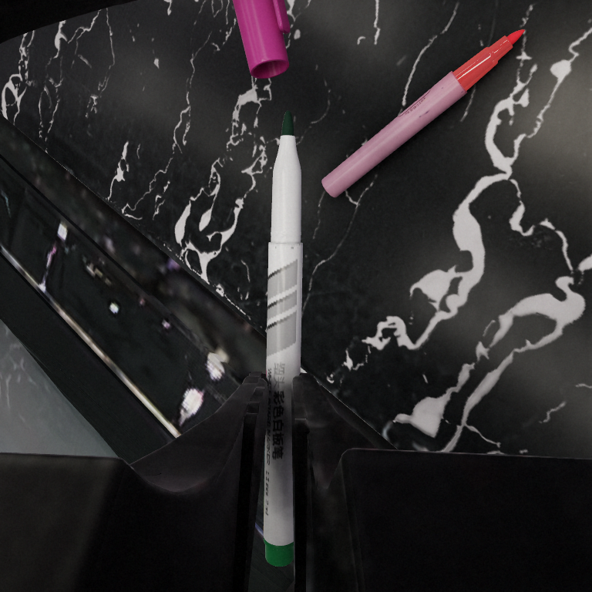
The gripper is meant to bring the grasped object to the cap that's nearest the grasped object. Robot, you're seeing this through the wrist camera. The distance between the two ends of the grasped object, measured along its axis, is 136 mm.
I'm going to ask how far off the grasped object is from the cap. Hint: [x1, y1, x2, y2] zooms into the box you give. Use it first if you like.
[150, 0, 380, 230]
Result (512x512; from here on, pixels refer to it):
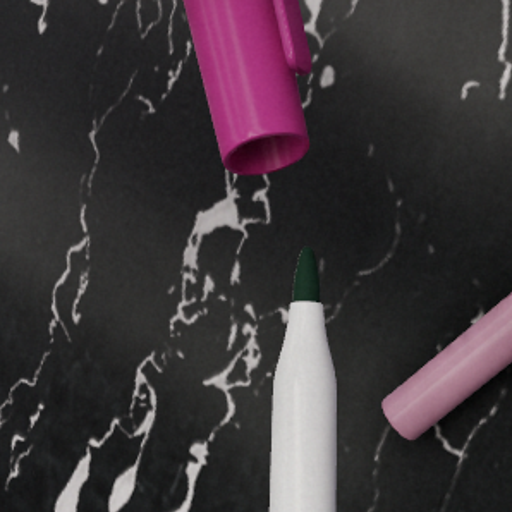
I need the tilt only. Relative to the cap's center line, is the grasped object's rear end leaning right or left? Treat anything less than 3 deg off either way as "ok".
Left
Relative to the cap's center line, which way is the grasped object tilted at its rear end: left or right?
Left
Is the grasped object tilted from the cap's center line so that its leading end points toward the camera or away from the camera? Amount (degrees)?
Toward, 7.2 deg
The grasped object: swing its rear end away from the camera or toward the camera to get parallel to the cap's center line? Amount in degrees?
Toward, 7.2 deg
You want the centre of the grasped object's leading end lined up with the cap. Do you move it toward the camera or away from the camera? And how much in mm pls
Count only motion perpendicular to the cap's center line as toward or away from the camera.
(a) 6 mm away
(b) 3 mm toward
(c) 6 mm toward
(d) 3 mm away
b
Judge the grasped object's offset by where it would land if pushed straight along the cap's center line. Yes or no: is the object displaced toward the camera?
No
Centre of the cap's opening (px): [266, 154]
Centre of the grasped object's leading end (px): [307, 246]
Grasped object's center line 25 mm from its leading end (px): [303, 452]
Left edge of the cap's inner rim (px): [229, 164]
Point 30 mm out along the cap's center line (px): [322, 397]
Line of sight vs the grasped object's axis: 78.3 deg
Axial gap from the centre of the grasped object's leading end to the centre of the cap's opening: 11 mm
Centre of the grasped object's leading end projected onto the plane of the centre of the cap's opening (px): [287, 159]
